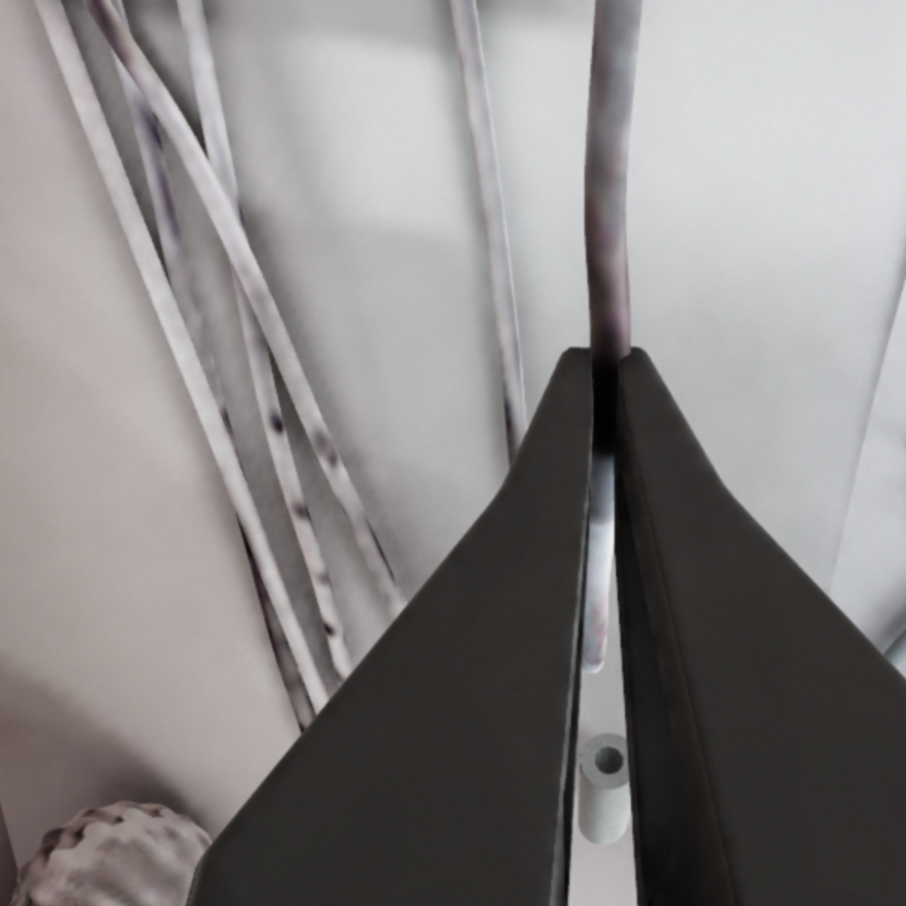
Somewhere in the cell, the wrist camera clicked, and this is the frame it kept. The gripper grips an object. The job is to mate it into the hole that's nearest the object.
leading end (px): (591, 662)
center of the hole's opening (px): (609, 760)
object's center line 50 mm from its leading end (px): (594, 510)
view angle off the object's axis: 26°
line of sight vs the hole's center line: 20°
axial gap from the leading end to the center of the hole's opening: 37.0 mm
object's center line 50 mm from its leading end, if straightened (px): (599, 513)
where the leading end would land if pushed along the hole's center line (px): (587, 734)
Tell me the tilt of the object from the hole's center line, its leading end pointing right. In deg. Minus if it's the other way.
+1
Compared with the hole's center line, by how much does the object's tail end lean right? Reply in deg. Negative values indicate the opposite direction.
-1
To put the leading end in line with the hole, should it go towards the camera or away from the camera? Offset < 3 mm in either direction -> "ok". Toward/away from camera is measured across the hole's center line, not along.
towards
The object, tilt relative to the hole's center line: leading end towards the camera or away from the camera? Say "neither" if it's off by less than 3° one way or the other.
neither
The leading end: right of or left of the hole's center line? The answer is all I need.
left
